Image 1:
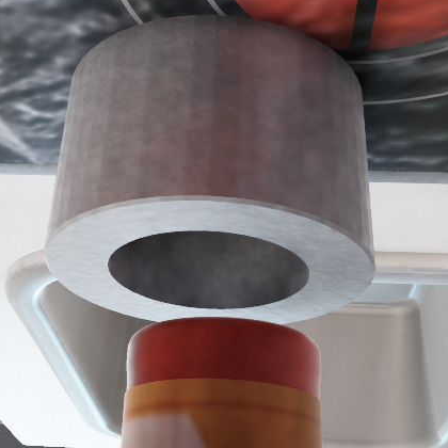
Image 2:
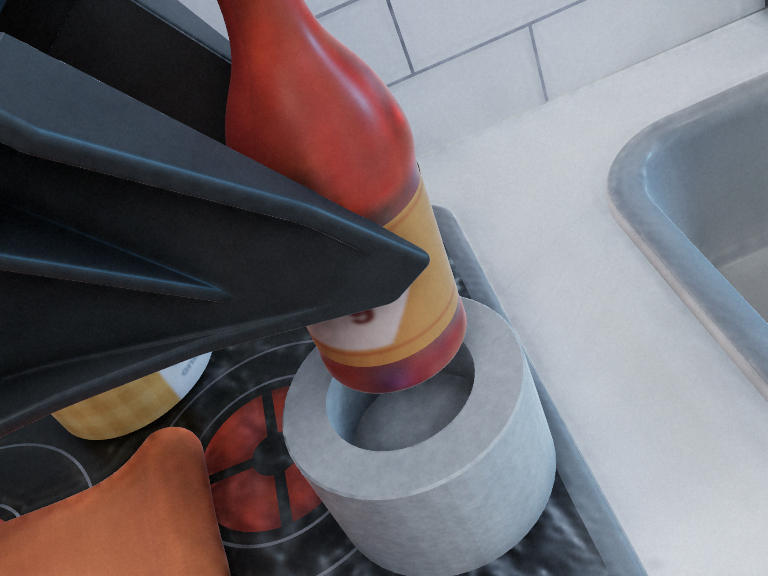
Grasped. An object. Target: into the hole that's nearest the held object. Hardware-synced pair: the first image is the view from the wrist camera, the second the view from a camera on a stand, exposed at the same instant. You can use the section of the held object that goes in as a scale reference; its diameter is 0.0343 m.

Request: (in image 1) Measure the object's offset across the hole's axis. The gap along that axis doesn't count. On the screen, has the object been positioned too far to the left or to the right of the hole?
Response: It has been positioned too far to the right.
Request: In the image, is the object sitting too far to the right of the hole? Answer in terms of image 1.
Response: Yes
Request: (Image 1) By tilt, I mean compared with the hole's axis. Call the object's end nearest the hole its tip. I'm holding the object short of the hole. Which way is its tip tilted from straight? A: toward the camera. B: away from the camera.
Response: A
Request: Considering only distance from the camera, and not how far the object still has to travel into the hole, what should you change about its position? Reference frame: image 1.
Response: Move it closer to the camera
